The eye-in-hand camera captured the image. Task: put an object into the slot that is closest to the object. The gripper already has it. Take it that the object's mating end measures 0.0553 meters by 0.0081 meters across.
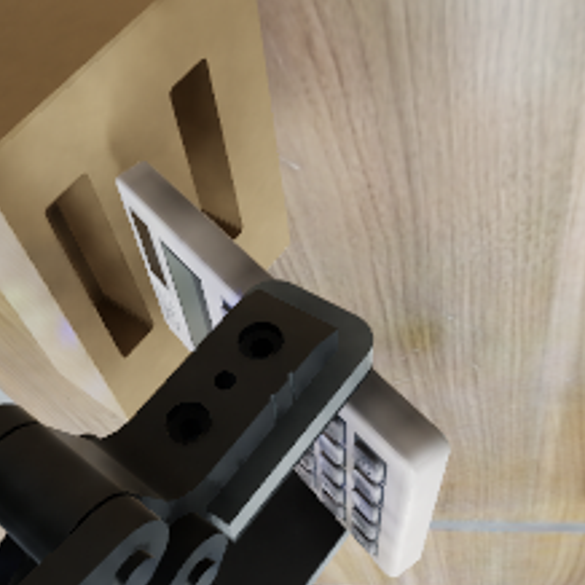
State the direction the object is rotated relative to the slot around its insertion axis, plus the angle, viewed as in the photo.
clockwise, 2°
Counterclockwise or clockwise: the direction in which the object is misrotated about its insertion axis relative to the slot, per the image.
clockwise
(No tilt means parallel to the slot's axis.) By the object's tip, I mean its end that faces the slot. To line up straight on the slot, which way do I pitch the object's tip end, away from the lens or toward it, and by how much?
Toward the lens, 7°
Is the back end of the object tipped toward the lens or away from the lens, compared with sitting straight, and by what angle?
Toward the lens, 7°
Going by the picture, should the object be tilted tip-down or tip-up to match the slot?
tip-down
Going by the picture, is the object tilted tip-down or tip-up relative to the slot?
tip-up
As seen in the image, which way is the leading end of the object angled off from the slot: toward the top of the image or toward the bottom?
top
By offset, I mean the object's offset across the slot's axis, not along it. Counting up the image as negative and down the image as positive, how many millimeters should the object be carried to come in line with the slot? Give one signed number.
+11.6 mm
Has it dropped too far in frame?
No
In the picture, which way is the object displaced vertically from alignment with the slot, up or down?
Up
